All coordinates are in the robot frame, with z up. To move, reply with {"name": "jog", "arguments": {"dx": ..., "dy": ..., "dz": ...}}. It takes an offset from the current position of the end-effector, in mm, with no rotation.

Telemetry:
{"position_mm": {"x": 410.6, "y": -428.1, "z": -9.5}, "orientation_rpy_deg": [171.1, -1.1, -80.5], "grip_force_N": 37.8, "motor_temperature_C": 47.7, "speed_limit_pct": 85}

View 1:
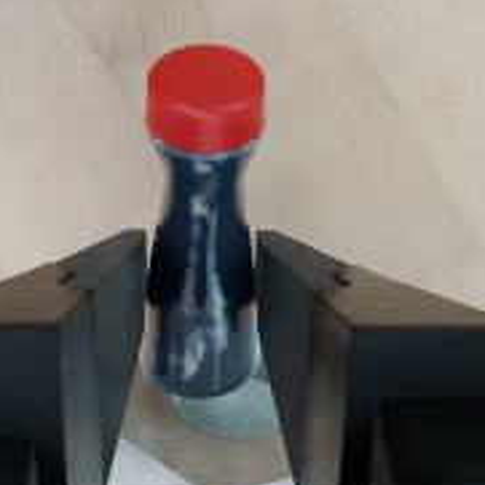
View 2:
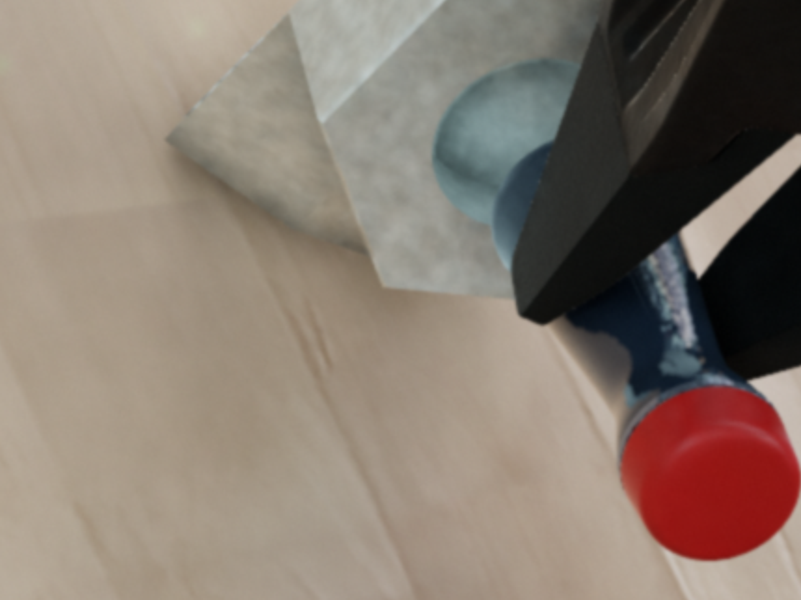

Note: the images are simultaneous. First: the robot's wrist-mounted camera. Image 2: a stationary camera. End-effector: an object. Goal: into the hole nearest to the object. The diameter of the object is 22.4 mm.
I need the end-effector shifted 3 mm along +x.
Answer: {"name": "jog", "arguments": {"dx": 3.0, "dy": 0.0, "dz": 0.0}}
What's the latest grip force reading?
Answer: 37.8 N
